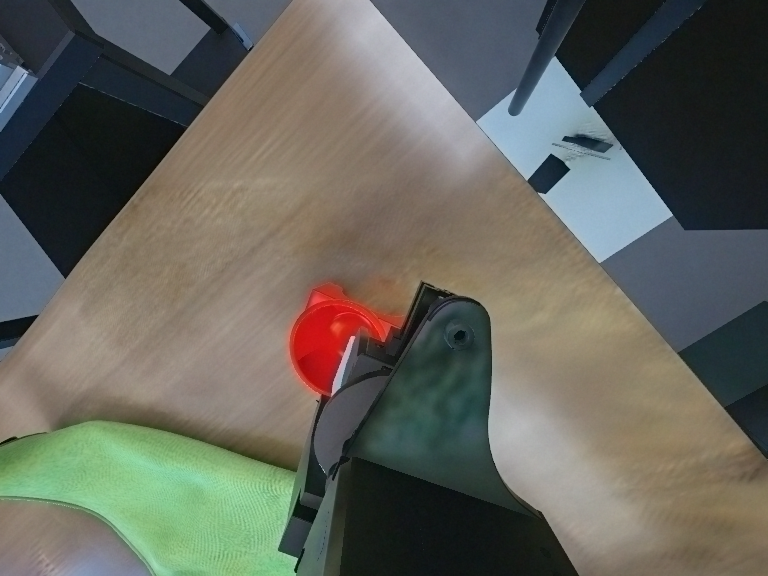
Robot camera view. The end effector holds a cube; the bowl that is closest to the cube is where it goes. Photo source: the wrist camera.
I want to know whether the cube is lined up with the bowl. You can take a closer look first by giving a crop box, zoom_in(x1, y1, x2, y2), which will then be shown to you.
zoom_in(210, 210, 490, 490)
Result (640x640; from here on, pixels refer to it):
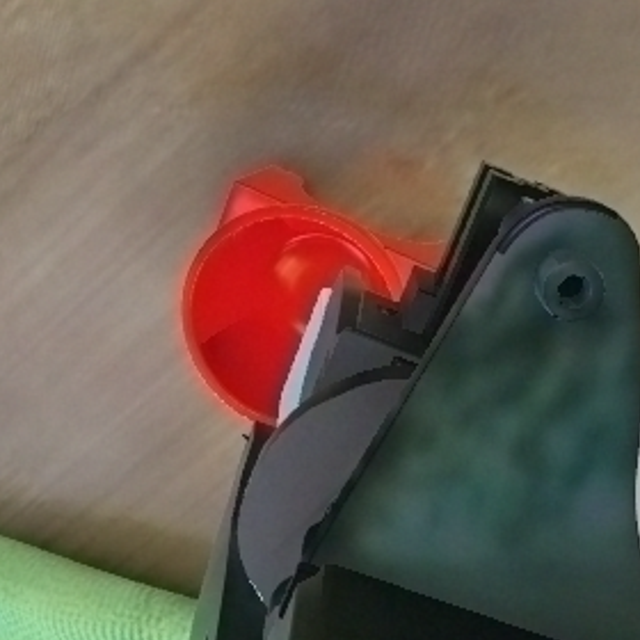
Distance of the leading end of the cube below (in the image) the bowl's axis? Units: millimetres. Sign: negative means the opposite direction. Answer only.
+3.5
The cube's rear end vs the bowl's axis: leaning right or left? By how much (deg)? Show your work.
Leading end at (362, 361)
10 mm back along its center line: (364, 385)
If it were straight, that would be at (348, 382)
The difference has a component of 15.3 px right
At about 5.66 px/mm, that's 15.3 / 5.66 = 2.7 mm
Its rear end leans asin(2.7 / 10) = 16° that way, so its leading end points left
Final answer: Right, 16 deg
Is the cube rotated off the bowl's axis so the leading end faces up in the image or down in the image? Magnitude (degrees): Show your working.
Leading end at (362, 361)
10 mm back along its center line: (364, 385)
If it were straight, that would be at (348, 382)
The difference has a component of 2.3 px down in the image
At about 5.5 px/mm, that's 2.3 / 5.5 = 0.4 mm
Its rear end leans asin(0.4 / 10) = 2° that way, so its leading end points up in the image
Final answer: Up, 2 deg
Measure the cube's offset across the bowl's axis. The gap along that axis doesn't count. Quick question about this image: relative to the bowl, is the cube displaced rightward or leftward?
It's displaced rightward.
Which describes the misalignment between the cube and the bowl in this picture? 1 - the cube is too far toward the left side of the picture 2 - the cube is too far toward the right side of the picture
2
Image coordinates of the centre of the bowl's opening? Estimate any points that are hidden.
(291, 322)
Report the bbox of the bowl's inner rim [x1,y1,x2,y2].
[191, 218, 396, 423]
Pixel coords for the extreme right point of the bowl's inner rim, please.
(396, 329)
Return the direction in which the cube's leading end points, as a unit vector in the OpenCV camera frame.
[-0.09, -0.19, 0.98]
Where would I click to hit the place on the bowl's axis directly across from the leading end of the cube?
(277, 337)
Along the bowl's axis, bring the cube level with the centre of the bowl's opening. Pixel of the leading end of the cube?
(371, 345)
